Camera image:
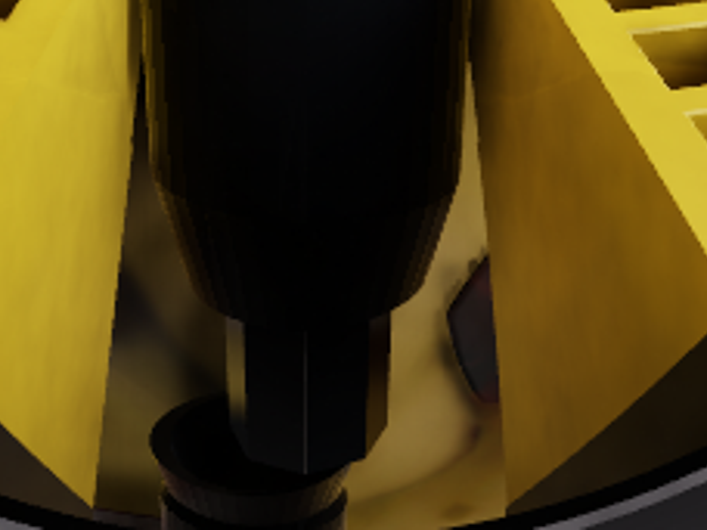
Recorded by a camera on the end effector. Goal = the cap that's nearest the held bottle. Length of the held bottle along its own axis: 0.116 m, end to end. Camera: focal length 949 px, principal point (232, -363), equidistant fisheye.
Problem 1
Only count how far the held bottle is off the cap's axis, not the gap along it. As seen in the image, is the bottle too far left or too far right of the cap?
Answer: Too far right

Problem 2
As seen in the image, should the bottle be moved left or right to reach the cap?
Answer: Left

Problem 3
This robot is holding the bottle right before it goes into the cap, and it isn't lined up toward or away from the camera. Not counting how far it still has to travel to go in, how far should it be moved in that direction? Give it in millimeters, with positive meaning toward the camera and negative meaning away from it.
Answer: -2.8 mm
